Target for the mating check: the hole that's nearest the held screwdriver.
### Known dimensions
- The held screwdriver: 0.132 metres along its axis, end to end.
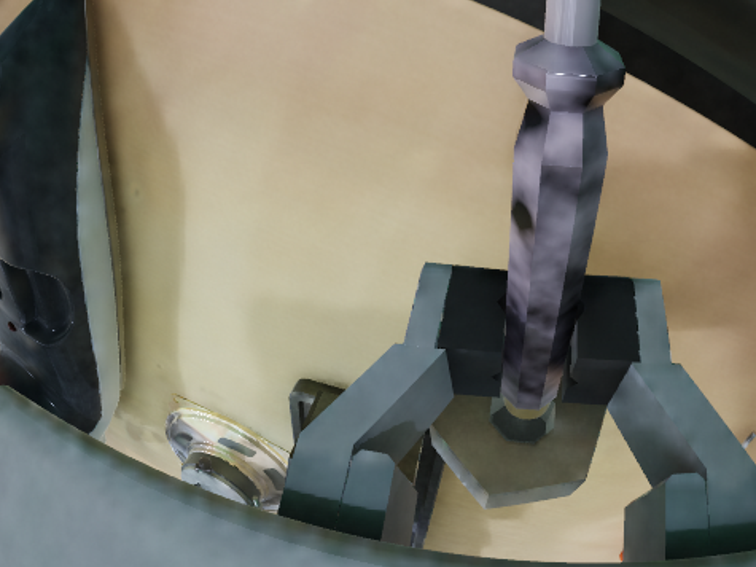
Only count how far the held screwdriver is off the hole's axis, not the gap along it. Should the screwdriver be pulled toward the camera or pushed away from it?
pushed
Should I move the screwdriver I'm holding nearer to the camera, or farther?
I should move it farther.
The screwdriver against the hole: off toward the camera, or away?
toward the camera
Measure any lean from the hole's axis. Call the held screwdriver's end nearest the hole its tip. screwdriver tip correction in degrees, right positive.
-4
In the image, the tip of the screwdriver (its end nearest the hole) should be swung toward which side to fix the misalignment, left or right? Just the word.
left
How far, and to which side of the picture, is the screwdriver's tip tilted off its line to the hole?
4° to the right
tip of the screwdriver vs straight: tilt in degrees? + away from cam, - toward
-5°
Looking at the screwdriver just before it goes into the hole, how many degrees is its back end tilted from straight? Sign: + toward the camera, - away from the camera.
-5°
